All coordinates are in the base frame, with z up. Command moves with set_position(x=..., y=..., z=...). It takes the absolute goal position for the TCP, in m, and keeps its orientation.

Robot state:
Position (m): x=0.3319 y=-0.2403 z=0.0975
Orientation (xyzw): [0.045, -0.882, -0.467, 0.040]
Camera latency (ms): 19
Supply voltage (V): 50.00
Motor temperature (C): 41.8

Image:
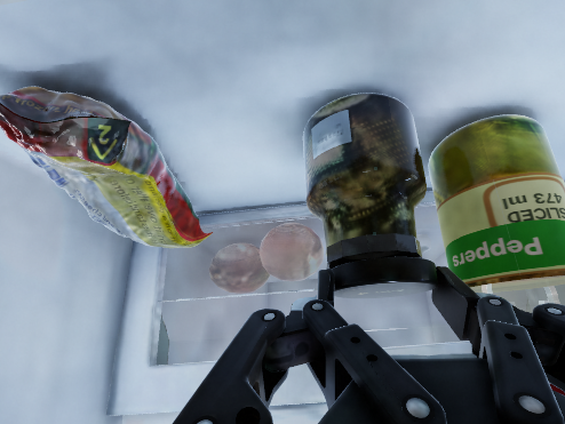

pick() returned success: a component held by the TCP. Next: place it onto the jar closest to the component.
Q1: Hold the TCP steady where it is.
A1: set_position(x=0.3319, y=-0.2403, z=0.0975)
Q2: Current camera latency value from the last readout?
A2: 19 ms
